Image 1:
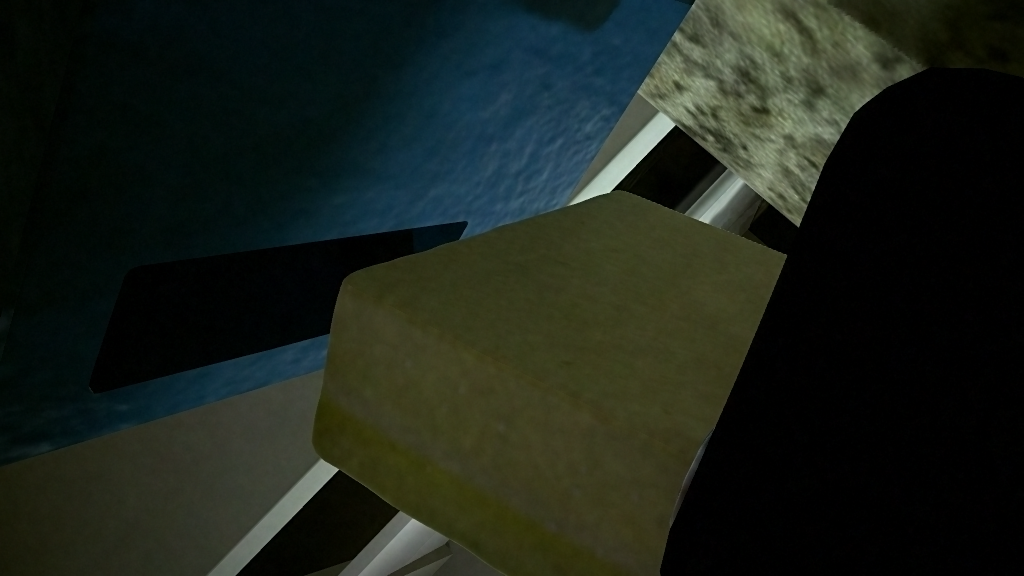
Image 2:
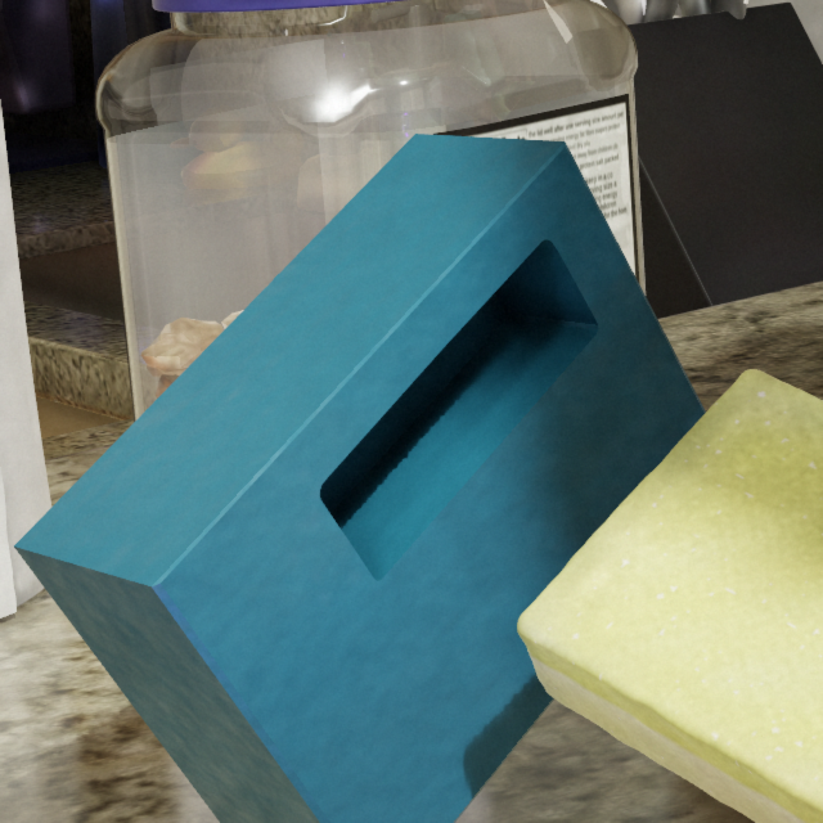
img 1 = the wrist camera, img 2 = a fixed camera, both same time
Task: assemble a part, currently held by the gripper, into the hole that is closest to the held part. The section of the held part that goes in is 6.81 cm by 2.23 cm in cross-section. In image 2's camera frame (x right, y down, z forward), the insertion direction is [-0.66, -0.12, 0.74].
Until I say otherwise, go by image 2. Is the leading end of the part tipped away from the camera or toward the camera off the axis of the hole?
Toward
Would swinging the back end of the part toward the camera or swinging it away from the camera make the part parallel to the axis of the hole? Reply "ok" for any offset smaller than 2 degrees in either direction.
Toward
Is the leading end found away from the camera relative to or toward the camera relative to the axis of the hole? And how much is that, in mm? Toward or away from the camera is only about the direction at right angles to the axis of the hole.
21.8 mm away
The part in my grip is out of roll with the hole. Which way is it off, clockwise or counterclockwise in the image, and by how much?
Counterclockwise, by 2°.
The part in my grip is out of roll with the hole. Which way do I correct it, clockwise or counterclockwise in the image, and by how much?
Clockwise, by 2°.
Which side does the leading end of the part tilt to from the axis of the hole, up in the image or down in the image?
Up
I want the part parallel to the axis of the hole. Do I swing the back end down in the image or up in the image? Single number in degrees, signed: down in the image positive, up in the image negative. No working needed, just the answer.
-14
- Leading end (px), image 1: (488, 291)
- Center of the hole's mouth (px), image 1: (308, 294)
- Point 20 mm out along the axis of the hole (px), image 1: (384, 379)
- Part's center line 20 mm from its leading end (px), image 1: (618, 356)
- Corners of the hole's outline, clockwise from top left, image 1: (127, 267), (471, 219), (418, 311), (82, 398)
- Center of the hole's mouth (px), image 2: (464, 405)
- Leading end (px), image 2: (642, 522)
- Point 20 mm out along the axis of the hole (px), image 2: (541, 418)
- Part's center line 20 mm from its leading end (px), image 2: (730, 569)
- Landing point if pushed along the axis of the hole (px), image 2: (532, 499)
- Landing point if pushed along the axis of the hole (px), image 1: (360, 165)
